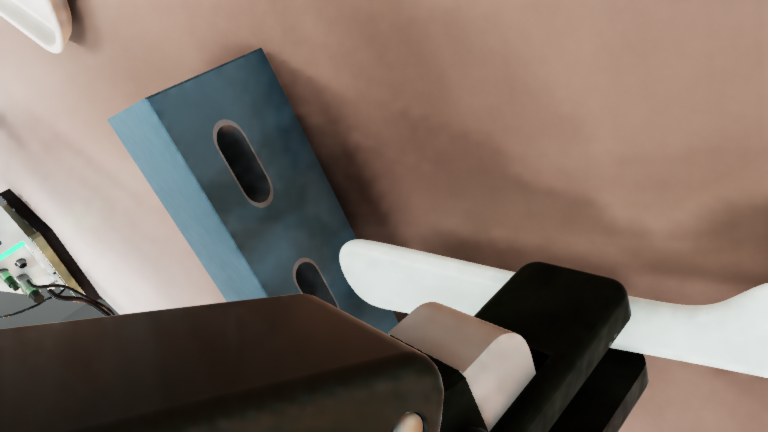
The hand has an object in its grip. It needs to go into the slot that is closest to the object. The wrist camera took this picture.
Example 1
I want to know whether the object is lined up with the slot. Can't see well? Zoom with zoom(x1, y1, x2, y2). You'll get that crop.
zoom(160, 110, 480, 430)
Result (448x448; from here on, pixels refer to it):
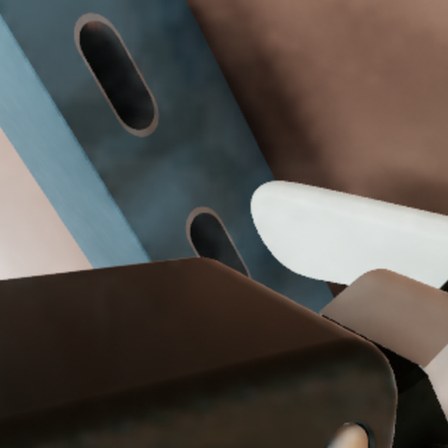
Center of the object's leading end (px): (260, 223)
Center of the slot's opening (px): (220, 258)
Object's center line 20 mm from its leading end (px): (326, 236)
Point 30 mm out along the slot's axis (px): (301, 277)
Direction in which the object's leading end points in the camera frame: [-0.71, -0.05, 0.70]
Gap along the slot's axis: 17.7 mm
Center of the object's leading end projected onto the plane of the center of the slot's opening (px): (216, 216)
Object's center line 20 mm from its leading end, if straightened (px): (321, 233)
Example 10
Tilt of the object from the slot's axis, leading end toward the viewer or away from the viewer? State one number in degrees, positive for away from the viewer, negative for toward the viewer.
-4
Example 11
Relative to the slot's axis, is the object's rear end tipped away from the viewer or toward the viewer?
Away
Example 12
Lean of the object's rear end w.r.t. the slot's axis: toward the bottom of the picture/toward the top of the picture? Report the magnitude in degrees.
1 degree down
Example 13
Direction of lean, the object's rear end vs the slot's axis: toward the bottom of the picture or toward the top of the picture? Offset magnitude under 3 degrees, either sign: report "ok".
ok
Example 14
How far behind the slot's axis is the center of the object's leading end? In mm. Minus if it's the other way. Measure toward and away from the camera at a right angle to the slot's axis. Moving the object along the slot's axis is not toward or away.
-4.0
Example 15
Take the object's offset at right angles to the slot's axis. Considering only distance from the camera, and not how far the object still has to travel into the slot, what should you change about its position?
Move it farther from the camera
